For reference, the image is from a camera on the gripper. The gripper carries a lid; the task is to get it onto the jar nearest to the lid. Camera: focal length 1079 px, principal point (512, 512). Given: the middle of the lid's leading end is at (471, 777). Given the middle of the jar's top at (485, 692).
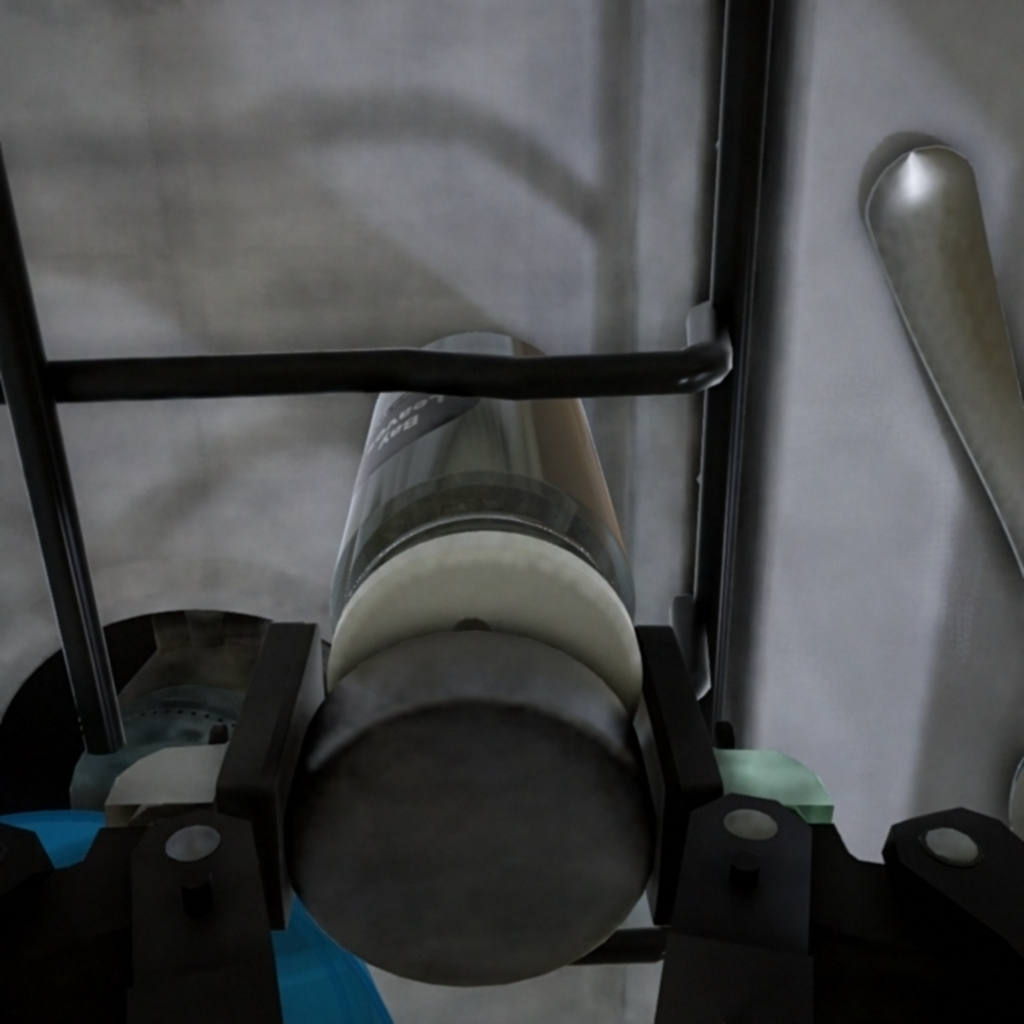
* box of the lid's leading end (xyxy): [299, 628, 642, 907]
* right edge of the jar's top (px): (644, 688)
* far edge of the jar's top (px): (488, 819)
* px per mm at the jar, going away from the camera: 6.8
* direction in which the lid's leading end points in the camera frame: [-0.02, -0.40, 0.91]
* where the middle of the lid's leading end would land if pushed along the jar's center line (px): (471, 772)
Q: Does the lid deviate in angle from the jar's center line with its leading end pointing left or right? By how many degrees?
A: right, 1°
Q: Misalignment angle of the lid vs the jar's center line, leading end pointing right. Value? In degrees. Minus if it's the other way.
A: 1
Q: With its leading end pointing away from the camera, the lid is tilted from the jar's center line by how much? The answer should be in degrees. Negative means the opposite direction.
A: 1
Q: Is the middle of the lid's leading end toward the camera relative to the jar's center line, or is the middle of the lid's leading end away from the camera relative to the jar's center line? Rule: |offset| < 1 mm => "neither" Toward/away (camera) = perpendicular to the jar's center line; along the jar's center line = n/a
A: away
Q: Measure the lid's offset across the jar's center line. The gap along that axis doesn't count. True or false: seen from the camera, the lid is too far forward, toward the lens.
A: False
